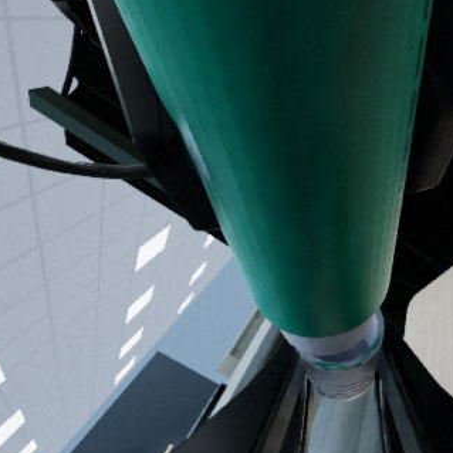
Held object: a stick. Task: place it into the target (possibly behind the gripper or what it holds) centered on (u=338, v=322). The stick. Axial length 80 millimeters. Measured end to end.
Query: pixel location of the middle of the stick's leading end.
[326, 307]
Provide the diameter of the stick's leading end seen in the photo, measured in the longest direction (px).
97 px
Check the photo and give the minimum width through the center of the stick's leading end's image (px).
86 px
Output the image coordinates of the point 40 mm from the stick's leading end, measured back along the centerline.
[301, 125]
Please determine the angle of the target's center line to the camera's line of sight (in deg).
26 deg
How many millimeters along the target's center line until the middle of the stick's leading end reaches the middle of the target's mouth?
19.9 mm
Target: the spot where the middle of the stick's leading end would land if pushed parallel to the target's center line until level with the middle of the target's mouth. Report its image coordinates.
[331, 346]
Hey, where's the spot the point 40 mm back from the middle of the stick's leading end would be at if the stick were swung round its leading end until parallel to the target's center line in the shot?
[301, 126]
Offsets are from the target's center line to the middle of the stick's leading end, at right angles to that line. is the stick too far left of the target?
yes
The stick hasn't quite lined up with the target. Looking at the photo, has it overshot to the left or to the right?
It has overshot to the left.
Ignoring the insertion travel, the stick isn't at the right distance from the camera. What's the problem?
It's too close to the camera.
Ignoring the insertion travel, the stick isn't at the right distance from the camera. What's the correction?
Move it farther from the camera.
